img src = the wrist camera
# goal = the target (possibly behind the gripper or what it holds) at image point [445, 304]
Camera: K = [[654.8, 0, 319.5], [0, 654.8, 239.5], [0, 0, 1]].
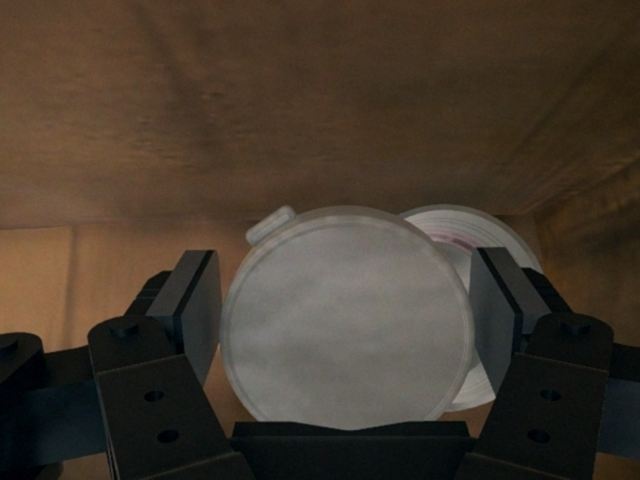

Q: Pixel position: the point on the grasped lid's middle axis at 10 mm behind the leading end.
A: (346, 339)
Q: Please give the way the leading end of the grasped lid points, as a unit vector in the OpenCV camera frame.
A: [0.02, -0.24, 0.97]
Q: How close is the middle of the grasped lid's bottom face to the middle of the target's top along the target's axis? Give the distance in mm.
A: Unclear from nearly end-on: about 7 to 24 mm. A side view would settle it.
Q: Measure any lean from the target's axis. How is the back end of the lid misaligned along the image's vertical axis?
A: Tilted down
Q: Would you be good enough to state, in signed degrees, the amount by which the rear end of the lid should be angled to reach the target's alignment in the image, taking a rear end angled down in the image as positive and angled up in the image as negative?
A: -22.5°
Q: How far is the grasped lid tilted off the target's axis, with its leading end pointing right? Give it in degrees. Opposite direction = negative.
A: -1.2
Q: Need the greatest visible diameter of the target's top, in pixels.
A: 210 px
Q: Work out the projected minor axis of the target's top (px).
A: 202 px
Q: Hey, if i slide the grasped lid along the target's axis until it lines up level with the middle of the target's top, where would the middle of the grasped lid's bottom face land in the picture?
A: (345, 323)
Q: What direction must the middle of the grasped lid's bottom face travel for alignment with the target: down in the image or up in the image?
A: Up
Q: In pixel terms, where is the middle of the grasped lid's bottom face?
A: (345, 322)
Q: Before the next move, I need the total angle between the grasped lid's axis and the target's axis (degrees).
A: 22.6 degrees
